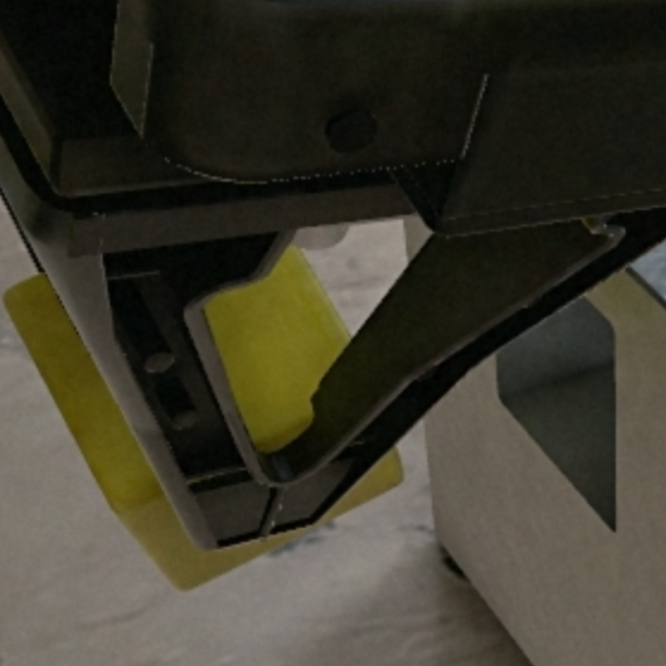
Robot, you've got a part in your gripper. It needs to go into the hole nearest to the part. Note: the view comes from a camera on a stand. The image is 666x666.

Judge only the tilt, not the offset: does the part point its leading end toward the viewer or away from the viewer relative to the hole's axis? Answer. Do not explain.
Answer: toward

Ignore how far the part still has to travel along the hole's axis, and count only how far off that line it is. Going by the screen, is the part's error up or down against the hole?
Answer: The error is up on the screen.

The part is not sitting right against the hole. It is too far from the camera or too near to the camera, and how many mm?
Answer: Too far from the camera, by 10.0 mm.

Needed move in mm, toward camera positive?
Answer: 10.0 mm

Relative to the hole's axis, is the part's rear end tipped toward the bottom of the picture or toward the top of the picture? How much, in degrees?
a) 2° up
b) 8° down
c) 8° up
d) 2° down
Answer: b

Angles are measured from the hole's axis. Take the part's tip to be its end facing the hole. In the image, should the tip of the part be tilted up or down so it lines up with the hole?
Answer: down

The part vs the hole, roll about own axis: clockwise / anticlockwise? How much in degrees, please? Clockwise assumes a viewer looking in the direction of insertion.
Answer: 25° clockwise

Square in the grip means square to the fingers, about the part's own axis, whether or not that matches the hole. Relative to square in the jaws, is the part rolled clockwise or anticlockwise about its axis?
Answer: clockwise

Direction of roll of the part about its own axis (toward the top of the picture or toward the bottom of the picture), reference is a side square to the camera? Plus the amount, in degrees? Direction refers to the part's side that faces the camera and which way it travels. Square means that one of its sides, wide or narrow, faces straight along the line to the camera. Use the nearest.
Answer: 27° up

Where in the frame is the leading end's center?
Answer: (338, 338)

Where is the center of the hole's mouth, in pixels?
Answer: (550, 366)

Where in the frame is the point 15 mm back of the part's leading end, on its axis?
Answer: (217, 393)

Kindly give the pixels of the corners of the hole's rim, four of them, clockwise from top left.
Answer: (484, 195), (615, 326), (616, 536), (497, 398)

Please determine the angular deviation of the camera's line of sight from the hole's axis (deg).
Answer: 69

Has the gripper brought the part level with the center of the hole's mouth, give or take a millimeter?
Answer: no

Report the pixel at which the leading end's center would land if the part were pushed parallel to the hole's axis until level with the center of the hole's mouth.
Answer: (495, 292)
